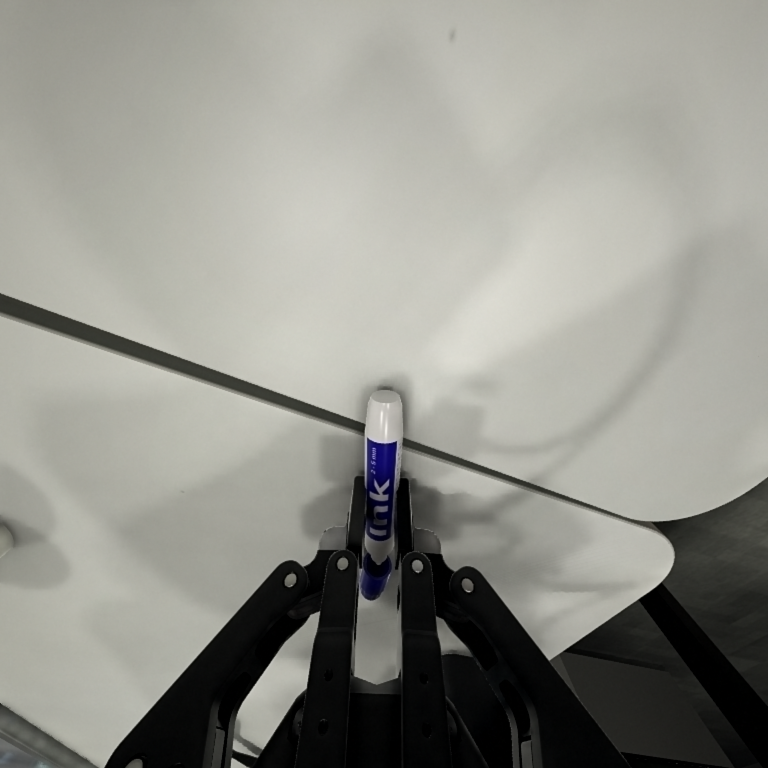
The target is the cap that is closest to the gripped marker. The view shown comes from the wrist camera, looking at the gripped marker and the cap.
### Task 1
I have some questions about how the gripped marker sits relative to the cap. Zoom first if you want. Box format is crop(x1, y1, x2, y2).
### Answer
crop(330, 500, 430, 600)
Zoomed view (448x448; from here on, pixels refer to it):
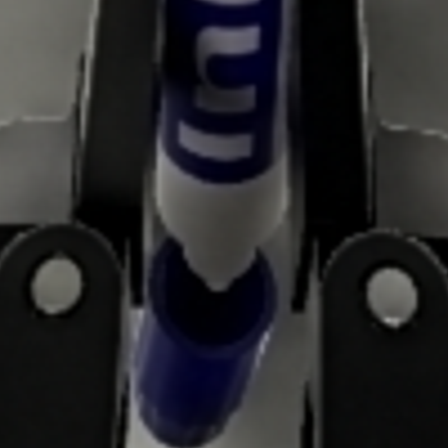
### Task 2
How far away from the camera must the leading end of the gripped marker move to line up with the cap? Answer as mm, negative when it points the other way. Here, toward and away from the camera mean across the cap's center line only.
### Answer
0.0
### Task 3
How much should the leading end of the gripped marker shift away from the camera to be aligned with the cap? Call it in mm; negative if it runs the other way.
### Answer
0.0
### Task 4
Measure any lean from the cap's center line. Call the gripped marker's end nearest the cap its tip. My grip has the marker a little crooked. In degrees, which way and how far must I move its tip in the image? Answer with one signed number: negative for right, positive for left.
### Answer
8°
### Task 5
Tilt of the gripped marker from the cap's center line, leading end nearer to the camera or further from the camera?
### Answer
Further
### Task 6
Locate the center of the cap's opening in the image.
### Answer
(212, 287)
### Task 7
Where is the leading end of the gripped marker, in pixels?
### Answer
(218, 275)
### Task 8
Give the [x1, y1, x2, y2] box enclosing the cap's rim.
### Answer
[160, 234, 264, 345]
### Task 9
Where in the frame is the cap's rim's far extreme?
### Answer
(226, 237)
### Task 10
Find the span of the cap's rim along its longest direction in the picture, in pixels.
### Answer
114 px
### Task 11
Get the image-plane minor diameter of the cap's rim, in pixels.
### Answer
102 px
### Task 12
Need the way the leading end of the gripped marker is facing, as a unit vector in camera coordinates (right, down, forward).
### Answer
[-0.04, 0.90, 0.42]
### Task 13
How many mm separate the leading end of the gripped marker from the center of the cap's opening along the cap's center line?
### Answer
2.9 mm
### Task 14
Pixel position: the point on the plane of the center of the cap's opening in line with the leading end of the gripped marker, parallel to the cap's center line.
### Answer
(214, 288)
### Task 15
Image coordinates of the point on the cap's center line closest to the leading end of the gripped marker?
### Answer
(216, 275)
